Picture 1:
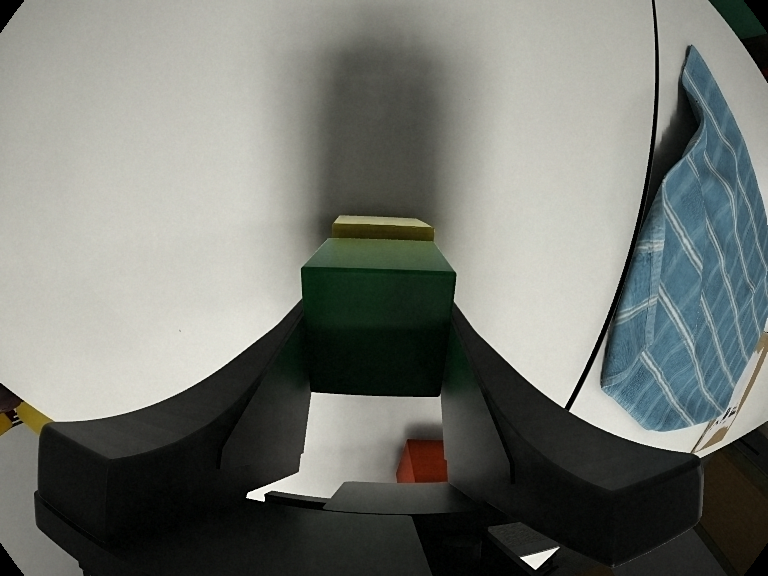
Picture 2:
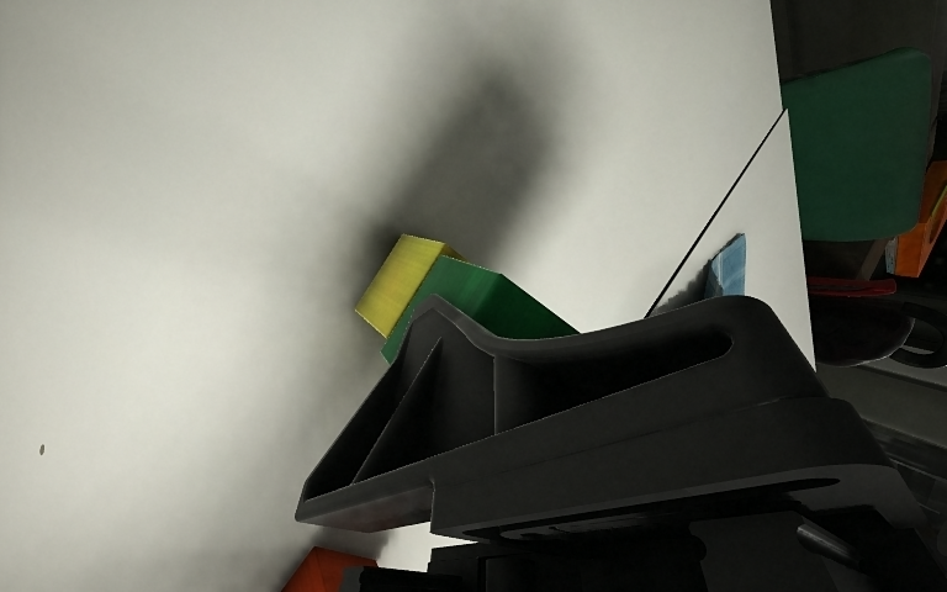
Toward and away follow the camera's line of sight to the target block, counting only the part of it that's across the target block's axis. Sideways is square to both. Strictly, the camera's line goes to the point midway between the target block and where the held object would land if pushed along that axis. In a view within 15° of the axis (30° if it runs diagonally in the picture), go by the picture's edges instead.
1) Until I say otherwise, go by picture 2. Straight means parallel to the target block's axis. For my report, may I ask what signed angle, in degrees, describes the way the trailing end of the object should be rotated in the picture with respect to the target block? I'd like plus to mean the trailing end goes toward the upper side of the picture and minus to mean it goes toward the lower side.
+2°
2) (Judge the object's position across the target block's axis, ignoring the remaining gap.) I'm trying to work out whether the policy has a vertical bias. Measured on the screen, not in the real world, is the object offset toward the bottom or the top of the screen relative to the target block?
Bottom
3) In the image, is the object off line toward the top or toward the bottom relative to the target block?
Toward the bottom
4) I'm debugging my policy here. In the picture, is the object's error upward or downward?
Downward
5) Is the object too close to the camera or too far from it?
Too close
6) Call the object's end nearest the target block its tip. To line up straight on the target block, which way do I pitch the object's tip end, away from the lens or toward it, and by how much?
Toward the lens, 4°
